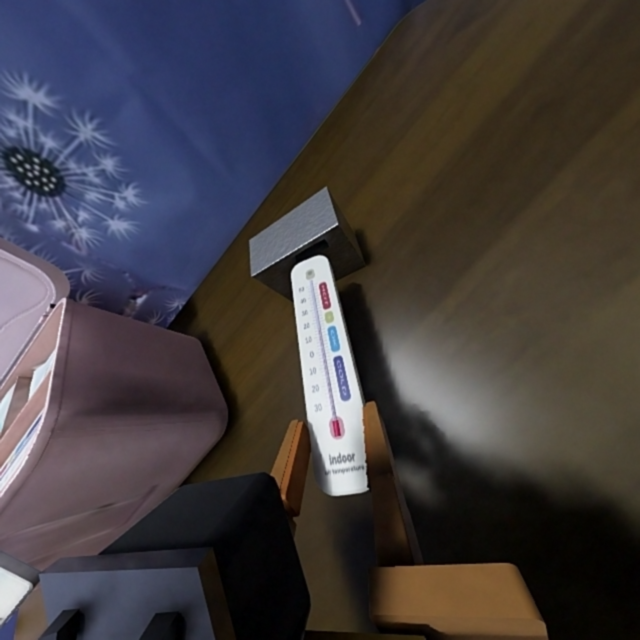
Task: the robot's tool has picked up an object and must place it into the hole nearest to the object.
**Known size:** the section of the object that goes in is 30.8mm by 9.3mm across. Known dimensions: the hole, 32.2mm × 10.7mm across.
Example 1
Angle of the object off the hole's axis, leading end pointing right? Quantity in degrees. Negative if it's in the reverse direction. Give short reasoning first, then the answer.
Leading end at [309, 262]
50 mm back along its center line: [319, 316]
If it were straight, that would be at [321, 318]
The difference has a component of 1.2 px left
At about 1.49 px/mm, that's 1.2 / 1.49 = 0.8 mm
Its rear end leans asin(0.8 / 50) = 1° that way, so its leading end points right
=> 1
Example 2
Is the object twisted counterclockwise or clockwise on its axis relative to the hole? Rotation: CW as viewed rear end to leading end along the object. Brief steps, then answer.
Across its leading end, its midline runs from [297, 267] to [322, 257]
Matched to the hole, that would run from [298, 268] to [321, 255]
So it's rolled about 10° clockwise
=> clockwise
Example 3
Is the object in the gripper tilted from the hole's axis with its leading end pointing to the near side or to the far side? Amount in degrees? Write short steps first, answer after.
Leading end at [309, 262]
50 mm back along its center line: [319, 316]
If it were straight, that would be at [321, 318]
The difference has a component of 2.4 px to the near side
At about 0.68 px/mm, that's 2.4 / 0.68 = 3.5 mm
Its rear end leans asin(3.5 / 50) = 4° that way, so its leading end points to the far side
=> far side, 4°
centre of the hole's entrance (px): [309, 252]
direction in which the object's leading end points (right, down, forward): [-0.15, -0.85, 0.51]
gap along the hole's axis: 10.3 mm
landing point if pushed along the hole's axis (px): [307, 252]
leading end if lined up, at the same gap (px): [311, 262]
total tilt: 4°
